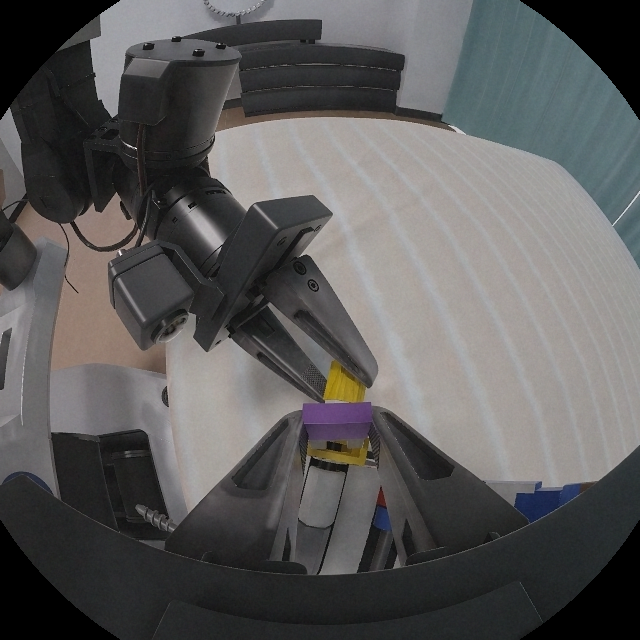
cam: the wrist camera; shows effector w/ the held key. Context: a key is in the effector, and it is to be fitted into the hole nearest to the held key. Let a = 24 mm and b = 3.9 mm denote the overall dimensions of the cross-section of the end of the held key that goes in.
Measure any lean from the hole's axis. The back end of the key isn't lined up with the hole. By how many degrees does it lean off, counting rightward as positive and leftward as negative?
-5°
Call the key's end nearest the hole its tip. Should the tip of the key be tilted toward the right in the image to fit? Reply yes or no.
no
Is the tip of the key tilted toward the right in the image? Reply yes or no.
yes
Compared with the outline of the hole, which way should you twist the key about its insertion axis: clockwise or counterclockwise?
Twist it clockwise.
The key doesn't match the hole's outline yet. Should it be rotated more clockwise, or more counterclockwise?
It should be rotated more clockwise.
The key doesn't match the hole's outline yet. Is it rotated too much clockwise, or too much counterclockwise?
It's rotated too much counterclockwise.
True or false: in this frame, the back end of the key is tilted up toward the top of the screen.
True
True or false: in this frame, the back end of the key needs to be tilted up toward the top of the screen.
False
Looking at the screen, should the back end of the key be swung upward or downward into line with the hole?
downward
